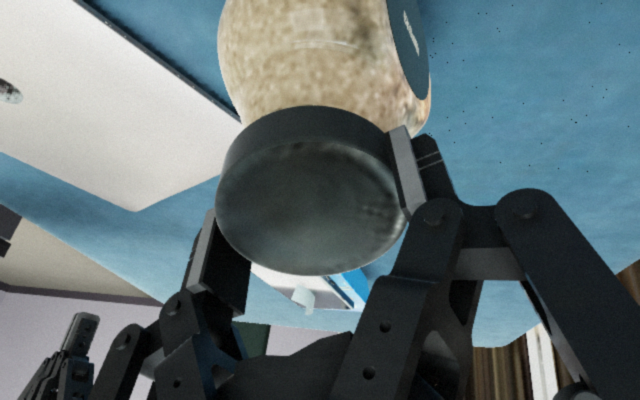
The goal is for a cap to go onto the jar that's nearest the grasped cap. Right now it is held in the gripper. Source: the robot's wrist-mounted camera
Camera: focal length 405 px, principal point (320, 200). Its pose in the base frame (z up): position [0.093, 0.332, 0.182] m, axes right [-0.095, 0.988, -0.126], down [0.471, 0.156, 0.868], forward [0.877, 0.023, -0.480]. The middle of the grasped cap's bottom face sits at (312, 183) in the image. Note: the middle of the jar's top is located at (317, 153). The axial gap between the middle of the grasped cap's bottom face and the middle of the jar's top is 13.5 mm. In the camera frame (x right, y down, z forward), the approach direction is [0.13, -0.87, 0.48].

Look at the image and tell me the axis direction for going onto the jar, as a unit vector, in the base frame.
[0.00, 0.00, -1.00]
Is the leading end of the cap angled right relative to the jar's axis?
no
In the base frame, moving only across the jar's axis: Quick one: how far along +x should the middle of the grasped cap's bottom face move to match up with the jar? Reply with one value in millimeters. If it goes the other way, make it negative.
0
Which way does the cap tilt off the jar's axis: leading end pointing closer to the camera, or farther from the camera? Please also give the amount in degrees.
18 degrees farther
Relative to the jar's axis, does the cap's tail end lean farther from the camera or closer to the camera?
closer
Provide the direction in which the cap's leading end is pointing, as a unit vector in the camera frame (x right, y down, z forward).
[-0.01, -0.69, 0.72]
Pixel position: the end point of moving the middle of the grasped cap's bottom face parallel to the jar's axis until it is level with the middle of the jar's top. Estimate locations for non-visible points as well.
(317, 153)
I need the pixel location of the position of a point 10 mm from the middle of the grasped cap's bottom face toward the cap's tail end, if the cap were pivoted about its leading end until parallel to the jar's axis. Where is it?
(308, 207)
